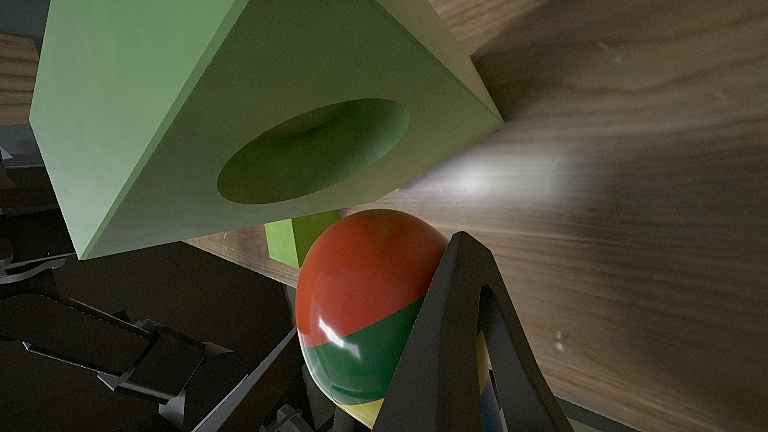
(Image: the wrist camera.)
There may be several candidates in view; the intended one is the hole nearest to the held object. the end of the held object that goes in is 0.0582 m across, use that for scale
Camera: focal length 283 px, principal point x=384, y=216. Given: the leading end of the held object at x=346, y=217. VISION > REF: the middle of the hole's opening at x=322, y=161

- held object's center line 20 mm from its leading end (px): x=372, y=270
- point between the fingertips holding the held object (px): x=401, y=264
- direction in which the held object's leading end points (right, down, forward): [-0.44, -0.89, 0.09]
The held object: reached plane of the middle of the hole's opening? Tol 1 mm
no
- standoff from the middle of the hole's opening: 19.0 mm
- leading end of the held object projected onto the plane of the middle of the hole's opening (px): x=324, y=168
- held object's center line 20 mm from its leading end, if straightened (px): x=371, y=270
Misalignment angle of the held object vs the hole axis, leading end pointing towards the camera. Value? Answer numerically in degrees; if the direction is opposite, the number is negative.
0
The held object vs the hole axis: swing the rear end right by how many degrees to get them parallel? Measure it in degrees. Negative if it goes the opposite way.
-1
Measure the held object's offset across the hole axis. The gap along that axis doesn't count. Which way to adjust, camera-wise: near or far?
Near.
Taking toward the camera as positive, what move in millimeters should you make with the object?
6.9 mm
